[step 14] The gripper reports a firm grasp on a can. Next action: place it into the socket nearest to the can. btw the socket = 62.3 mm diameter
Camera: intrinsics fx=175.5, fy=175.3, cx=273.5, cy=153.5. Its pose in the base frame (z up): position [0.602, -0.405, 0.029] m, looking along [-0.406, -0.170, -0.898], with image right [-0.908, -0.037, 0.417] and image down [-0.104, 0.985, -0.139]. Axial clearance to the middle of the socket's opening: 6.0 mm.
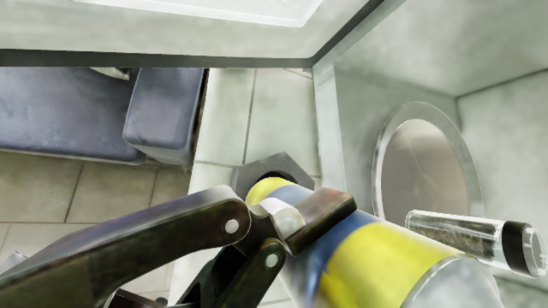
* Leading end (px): x=271, y=204
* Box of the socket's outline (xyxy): [250, 170, 301, 229]
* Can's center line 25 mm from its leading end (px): x=281, y=212
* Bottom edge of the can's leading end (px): x=263, y=232
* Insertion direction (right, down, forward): [-0.42, 0.14, 0.90]
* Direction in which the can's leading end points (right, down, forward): [-0.36, -0.03, 0.93]
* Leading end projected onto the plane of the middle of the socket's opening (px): x=269, y=203
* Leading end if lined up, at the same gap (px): x=280, y=199

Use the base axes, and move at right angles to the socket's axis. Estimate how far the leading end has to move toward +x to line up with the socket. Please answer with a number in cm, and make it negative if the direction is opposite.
-0.96

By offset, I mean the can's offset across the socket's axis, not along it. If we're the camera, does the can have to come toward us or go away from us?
away from us

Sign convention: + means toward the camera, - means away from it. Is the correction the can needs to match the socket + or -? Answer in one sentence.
The correction is -.

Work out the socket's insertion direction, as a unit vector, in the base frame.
[0.00, 0.00, -1.00]

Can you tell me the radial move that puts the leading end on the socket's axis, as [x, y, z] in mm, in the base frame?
[-9.6, -4.9, 0.0]
